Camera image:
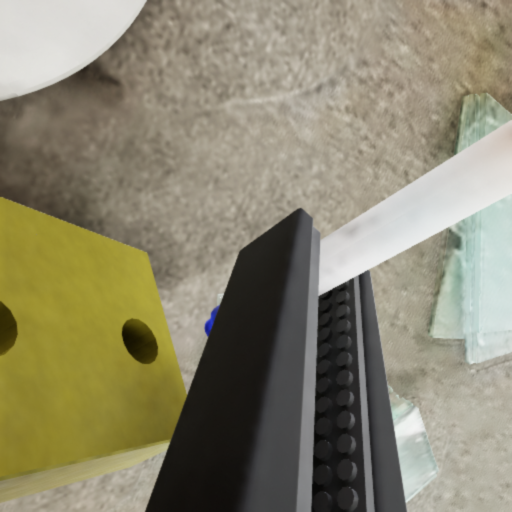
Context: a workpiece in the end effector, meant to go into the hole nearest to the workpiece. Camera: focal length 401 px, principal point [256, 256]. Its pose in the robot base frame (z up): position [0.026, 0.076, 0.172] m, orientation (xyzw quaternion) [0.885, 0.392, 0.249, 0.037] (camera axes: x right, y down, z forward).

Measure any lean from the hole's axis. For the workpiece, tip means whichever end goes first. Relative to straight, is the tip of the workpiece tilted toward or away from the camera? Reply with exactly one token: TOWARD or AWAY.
AWAY
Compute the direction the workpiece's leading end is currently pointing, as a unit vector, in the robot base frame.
[0.19, -0.74, -0.65]
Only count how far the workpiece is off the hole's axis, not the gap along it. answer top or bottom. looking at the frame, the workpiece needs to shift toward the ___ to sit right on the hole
top
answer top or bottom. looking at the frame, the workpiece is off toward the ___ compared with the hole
bottom
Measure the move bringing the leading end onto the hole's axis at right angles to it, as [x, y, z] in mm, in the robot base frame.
[-9.1, 0.1, -0.2]
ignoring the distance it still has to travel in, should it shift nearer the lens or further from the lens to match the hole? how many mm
nearer the lens, 4.9 mm
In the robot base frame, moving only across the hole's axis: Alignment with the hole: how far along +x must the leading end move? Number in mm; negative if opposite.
-9.1
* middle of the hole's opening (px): [140, 340]
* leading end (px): [213, 330]
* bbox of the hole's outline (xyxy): [121, 318, 157, 364]
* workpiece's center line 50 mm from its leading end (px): [357, 246]
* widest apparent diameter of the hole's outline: 49 px
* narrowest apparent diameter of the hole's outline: 31 px
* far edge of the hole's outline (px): [153, 334]
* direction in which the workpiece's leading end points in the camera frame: [-0.68, 0.47, 0.56]
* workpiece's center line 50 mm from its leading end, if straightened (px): [370, 242]
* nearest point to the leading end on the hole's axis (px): [193, 310]
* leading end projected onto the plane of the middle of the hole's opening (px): [161, 358]
